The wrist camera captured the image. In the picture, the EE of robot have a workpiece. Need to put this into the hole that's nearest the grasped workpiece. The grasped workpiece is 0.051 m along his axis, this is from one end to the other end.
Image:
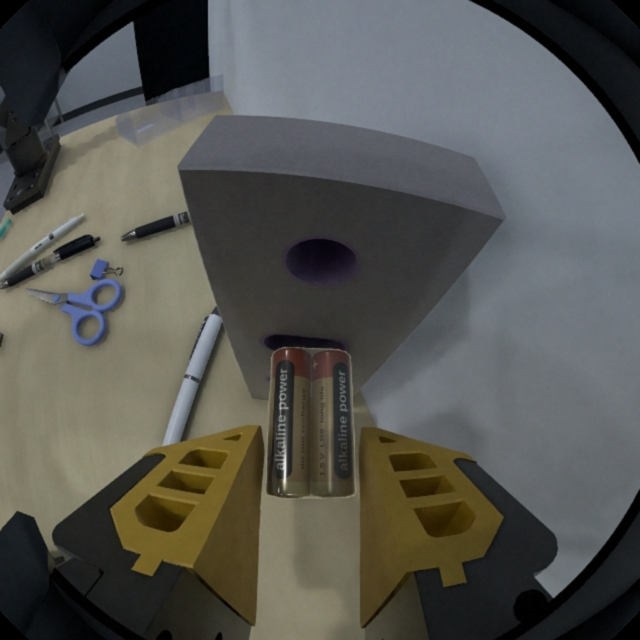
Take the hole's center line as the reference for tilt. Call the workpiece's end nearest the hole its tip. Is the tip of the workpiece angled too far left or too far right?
Too far left
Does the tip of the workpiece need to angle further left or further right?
Further right
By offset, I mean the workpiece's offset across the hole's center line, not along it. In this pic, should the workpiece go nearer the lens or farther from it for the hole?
Farther
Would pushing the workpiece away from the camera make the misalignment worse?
No
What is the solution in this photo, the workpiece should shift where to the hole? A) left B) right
A
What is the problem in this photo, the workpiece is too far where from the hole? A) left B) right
B
